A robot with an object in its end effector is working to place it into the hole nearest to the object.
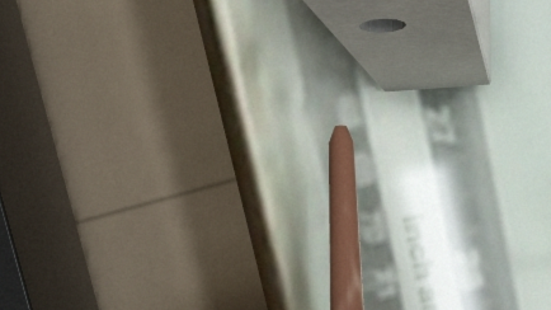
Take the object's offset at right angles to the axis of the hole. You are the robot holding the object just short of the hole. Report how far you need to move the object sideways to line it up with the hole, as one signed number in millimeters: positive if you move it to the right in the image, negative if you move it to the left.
+6 mm

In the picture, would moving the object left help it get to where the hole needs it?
No

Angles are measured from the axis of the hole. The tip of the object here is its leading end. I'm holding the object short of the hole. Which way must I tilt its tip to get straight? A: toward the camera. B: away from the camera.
A

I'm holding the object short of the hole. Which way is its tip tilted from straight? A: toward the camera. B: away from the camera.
B

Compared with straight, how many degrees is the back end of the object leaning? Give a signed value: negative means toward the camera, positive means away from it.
-4°
